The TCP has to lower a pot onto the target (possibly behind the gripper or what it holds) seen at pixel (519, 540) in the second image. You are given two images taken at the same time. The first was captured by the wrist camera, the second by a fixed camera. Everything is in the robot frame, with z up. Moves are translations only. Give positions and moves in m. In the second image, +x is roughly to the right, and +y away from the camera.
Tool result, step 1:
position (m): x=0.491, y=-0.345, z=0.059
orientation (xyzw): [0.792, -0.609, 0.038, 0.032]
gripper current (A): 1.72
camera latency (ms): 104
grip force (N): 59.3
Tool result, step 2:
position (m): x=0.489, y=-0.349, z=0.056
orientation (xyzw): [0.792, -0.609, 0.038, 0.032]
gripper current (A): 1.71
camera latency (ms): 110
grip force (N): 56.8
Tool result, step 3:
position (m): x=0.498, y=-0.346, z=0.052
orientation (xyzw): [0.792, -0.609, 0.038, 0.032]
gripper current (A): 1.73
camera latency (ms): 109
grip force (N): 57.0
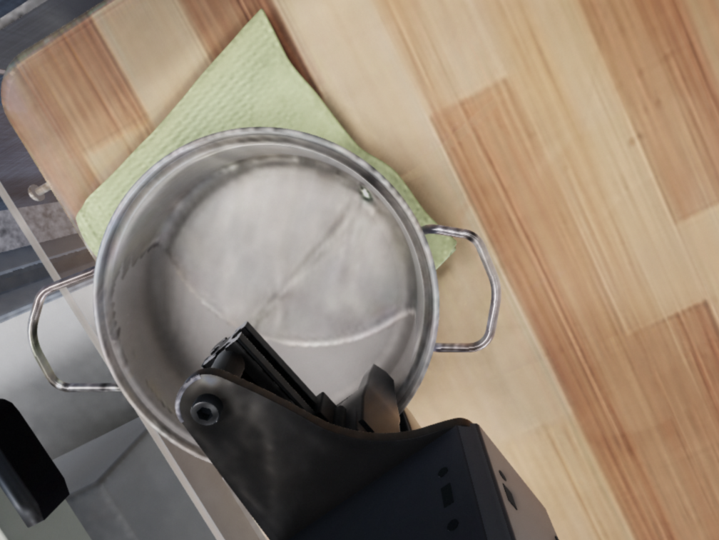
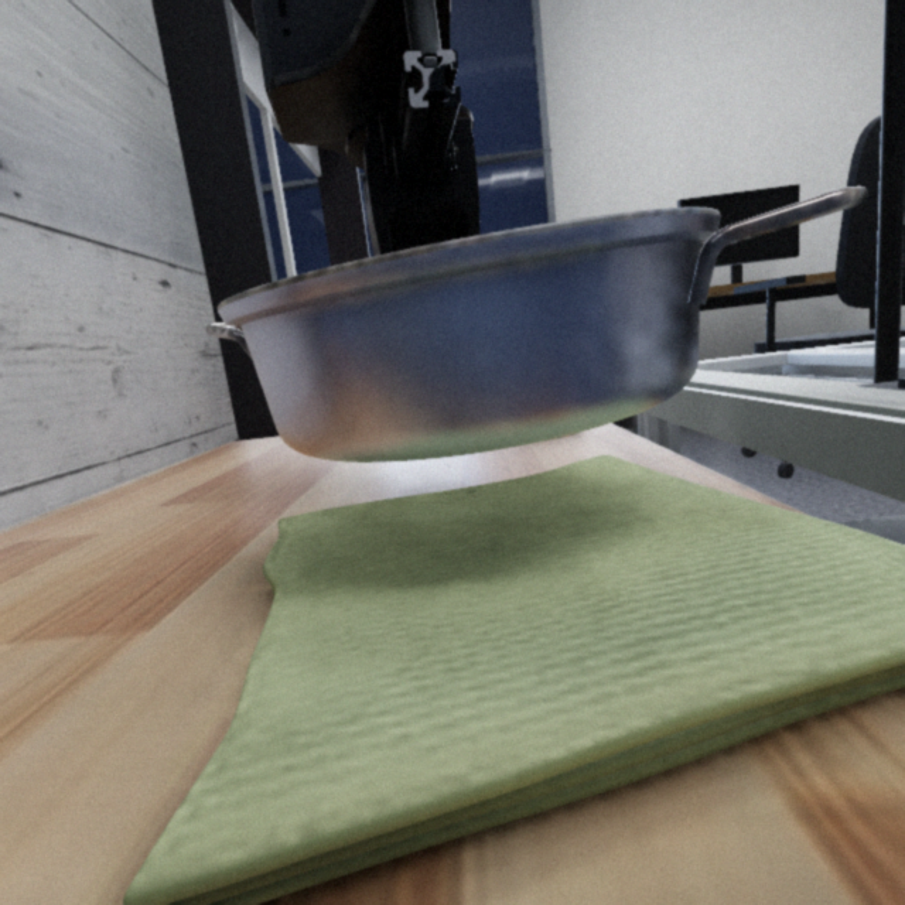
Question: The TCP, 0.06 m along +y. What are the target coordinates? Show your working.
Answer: Now at x=0.498, y=-0.346, z=0.052
Move by x=0.000, y=0.060, z=0.000
x: 0.498 + 0.000 = 0.498
y: -0.346 + 0.060 = -0.286
z: 0.052 + 0.000 = 0.052
So: x=0.498, y=-0.286, z=0.052
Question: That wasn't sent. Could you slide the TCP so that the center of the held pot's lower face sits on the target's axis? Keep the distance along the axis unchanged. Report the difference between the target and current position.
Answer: x=0.005, y=-0.019, z=0.000
